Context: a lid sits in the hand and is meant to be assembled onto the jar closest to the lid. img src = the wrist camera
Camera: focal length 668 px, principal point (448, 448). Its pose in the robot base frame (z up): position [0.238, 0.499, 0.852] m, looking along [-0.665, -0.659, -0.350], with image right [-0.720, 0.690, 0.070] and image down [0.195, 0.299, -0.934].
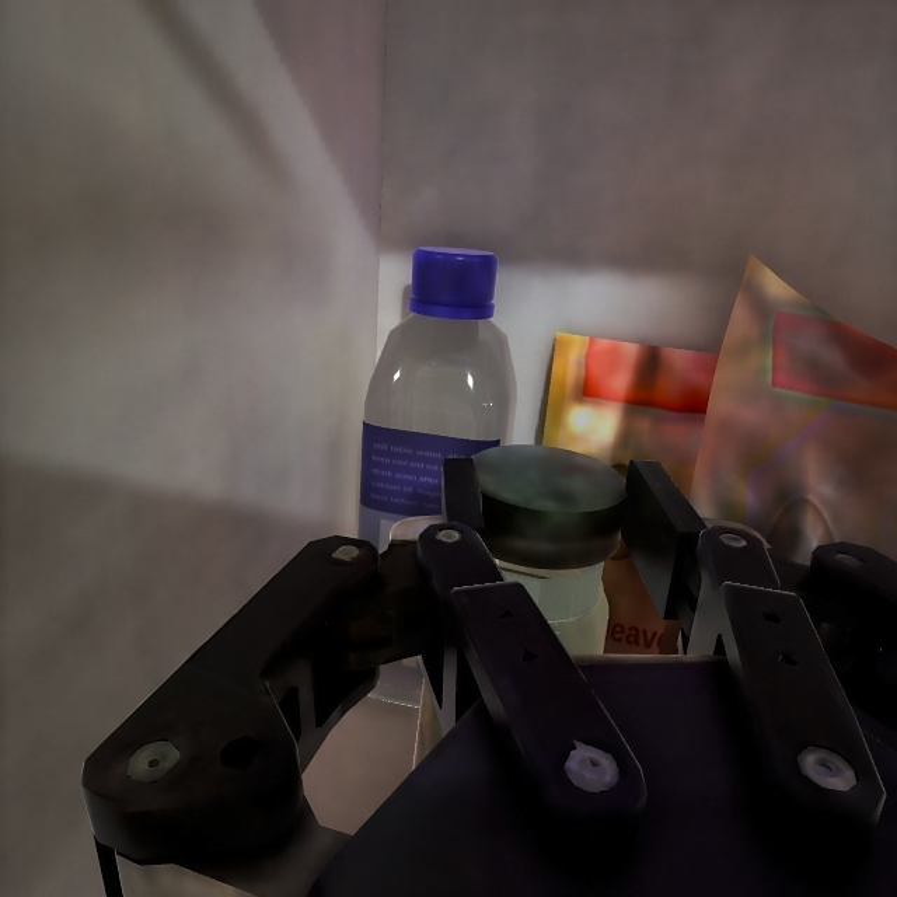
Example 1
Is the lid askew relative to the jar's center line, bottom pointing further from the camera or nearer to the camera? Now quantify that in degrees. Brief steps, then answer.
If it were straight, the lid would be seen about 64° from end-on
It's seen about 64° from end-on
Its upper end leans 64 - 64 = 0°
So: 0°

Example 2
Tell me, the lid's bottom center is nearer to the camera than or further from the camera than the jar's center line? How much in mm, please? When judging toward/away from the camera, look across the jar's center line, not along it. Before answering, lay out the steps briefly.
Bottom at (536, 527), jar at (534, 543)
Gap along the axis ≈ 6.1 mm
Pushed straight on, it lands at (533, 547)
Its miss has a component of 3.4 px nearer to the camera
Scale that way ≈ 1.71 px/mm
Offset = 3.4 / 1.71 = 2.0 mm
So: nearer, 2.0 mm

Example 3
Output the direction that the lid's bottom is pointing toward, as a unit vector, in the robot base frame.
[0.01, 0.00, -1.00]

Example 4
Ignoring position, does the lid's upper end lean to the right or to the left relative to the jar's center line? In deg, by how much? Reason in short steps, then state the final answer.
Bottom at (536, 527)
10 mm back along its center line: (541, 493)
If it were straight, that would be at (540, 493)
The difference has a component of 0.3 px to the right
At about 3.81 px/mm, that's 0.3 / 3.81 = 0.1 mm
Its upper end leans asin(0.1 / 10) = 1° that way, so its bottom points to the left
So: right, 1°

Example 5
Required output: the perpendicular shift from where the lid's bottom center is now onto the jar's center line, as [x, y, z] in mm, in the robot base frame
[-1.7, -1.1, 0.0]

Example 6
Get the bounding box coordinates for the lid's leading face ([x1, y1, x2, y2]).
[455, 493, 619, 570]

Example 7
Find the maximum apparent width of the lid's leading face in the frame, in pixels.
166 px

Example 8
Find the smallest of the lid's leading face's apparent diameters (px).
74 px

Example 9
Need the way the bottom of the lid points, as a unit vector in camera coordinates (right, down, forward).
[-0.08, 0.94, 0.34]

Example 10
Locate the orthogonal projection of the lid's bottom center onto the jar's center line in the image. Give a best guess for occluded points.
(537, 524)
